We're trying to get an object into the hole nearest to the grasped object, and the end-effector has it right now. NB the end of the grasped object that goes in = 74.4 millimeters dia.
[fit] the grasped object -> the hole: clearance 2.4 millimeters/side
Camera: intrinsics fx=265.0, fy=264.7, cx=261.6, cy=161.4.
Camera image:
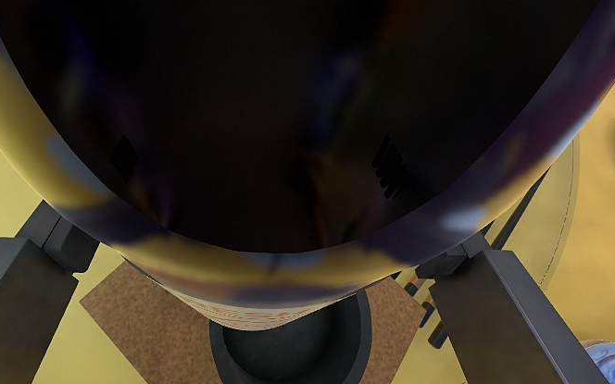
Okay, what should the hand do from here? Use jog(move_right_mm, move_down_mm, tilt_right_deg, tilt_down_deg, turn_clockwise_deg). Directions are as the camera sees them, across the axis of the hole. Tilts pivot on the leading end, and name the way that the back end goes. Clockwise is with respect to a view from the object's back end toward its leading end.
jog(26.5, 34.1, 8, 12, 0)
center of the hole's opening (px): (294, 315)
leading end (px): (252, 247)
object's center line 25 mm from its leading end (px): (254, 231)
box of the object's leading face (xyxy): [189, 192, 314, 319]
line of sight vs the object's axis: 16°
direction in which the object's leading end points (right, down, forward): [-0.06, 0.56, 0.83]
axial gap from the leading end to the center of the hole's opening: 15.7 mm
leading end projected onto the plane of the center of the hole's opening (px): (248, 249)
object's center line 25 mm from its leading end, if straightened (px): (261, 243)
